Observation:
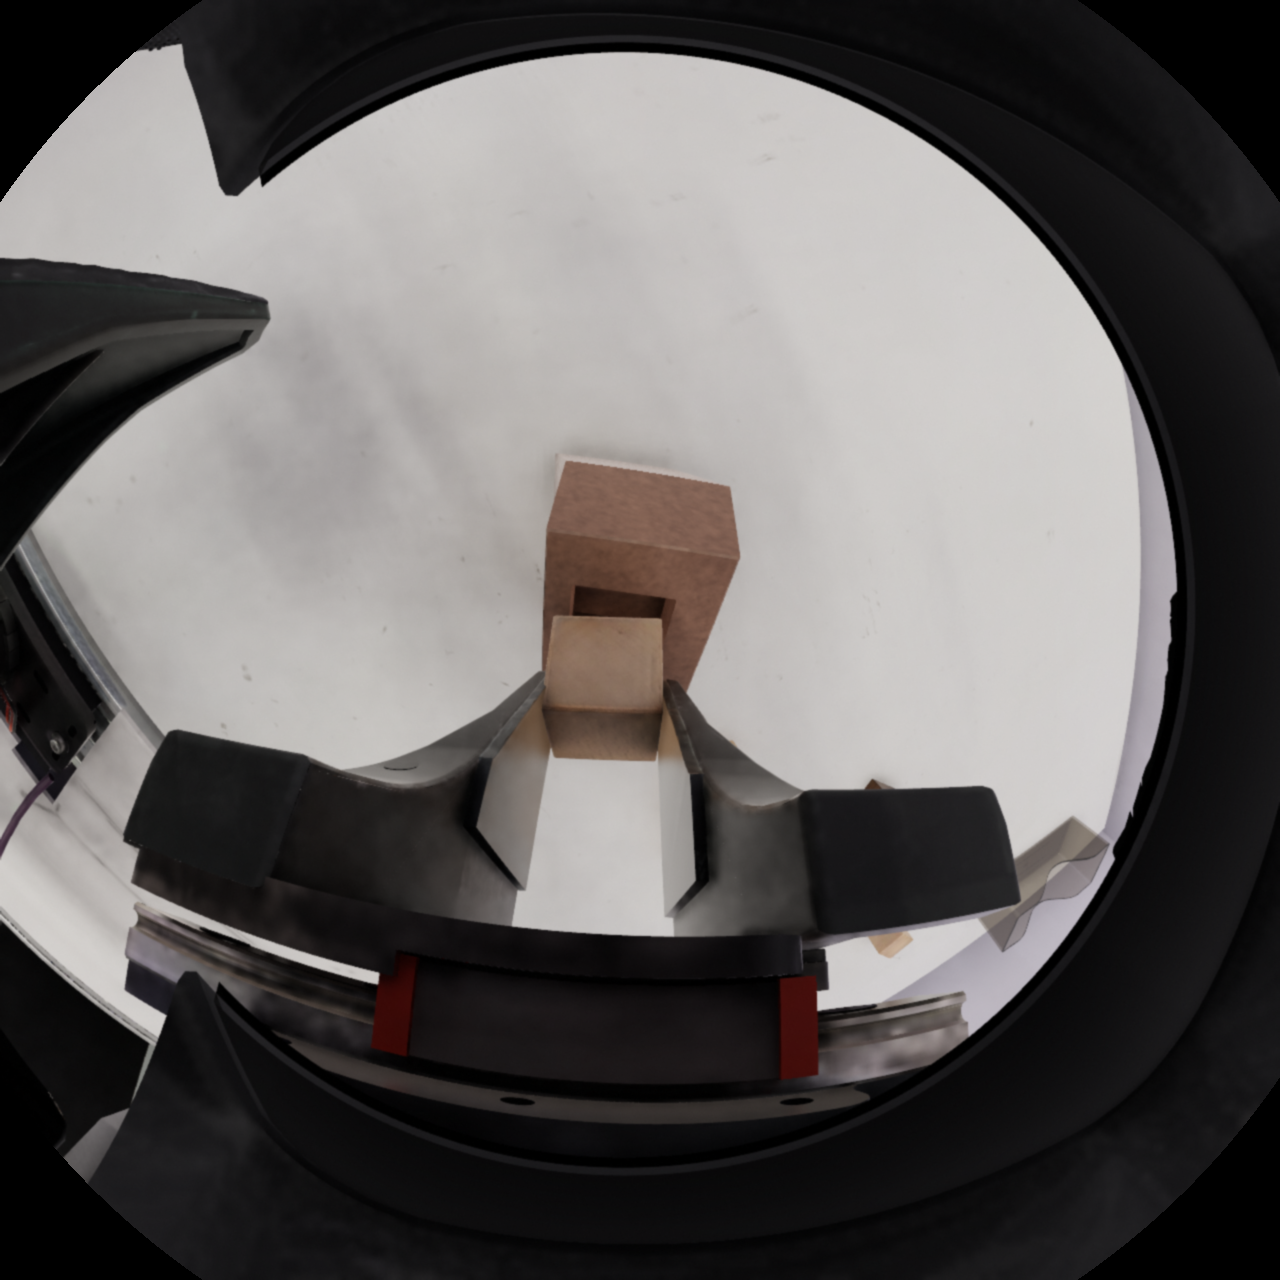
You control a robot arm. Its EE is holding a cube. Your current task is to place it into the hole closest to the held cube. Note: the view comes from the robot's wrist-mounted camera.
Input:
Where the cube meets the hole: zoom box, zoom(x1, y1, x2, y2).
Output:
zoom(500, 470, 760, 730)
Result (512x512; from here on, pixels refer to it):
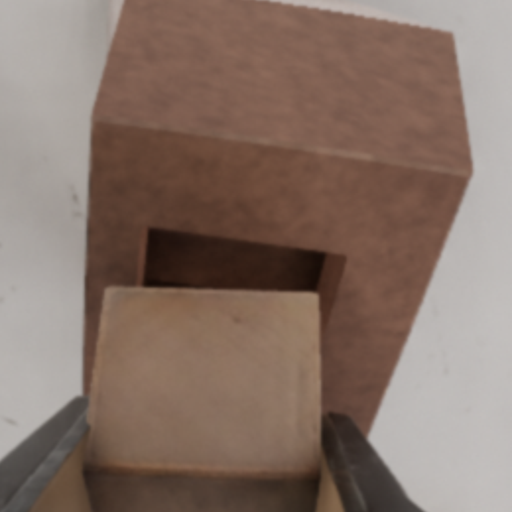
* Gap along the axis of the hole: 0.0132 m
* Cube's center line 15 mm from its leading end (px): (208, 433)
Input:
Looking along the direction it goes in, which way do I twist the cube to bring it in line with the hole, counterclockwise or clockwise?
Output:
Twist it 7° clockwise.
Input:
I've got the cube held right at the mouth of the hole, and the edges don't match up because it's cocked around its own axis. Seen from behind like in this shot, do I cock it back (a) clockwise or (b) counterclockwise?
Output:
a
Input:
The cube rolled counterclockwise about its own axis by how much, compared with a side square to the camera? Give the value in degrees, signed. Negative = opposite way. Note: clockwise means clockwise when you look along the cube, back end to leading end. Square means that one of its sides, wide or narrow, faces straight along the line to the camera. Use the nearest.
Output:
3
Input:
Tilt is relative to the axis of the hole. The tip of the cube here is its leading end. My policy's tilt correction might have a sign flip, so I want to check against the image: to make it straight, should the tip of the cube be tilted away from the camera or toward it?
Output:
The tip should be tilted away from the camera.
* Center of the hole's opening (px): (232, 307)
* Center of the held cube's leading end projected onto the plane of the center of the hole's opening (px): (220, 285)
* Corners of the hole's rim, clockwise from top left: (141, 226), (348, 255), (310, 378), (130, 354)
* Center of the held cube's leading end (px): (213, 349)
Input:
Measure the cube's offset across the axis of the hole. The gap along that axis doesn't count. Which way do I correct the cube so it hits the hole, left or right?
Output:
right
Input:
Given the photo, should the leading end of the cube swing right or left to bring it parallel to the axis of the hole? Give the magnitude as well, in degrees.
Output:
2 degrees right
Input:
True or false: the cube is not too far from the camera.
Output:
True
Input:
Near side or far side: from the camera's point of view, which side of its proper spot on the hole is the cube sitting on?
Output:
Near side
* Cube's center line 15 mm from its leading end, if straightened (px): (205, 430)
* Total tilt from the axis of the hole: 4 degrees
